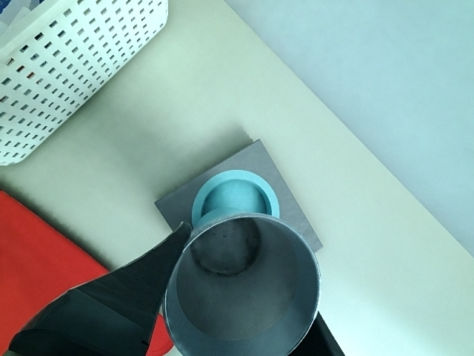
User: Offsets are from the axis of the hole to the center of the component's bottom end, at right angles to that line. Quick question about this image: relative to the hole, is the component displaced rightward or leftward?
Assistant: It's displaced leftward.
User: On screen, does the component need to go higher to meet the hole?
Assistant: Yes
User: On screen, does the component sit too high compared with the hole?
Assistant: No
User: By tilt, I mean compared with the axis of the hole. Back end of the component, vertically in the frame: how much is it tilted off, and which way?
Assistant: 3°, down
